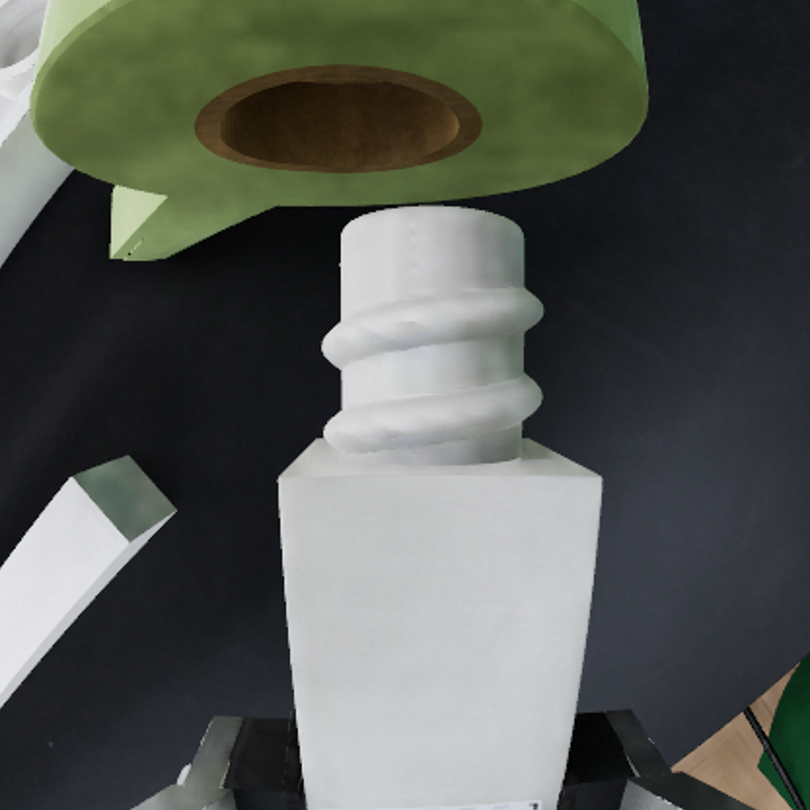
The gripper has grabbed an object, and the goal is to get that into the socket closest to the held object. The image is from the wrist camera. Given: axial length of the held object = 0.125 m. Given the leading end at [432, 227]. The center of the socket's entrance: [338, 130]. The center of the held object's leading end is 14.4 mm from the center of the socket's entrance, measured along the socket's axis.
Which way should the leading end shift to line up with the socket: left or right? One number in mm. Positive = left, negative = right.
10.9

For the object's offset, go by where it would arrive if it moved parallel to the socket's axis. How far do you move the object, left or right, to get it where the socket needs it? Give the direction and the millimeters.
10.9 mm left

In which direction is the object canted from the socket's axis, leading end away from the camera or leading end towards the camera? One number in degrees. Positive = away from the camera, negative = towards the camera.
0

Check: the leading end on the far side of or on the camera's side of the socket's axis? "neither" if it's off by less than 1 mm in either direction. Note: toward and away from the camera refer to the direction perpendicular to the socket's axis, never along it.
Camera's side

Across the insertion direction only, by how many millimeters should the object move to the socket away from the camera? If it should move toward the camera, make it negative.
+4.8 mm
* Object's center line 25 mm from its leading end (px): [432, 444]
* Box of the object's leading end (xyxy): [341, 202, 523, 245]
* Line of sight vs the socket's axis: 66°
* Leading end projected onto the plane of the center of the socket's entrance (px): [431, 115]
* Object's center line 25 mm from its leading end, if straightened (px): [431, 444]
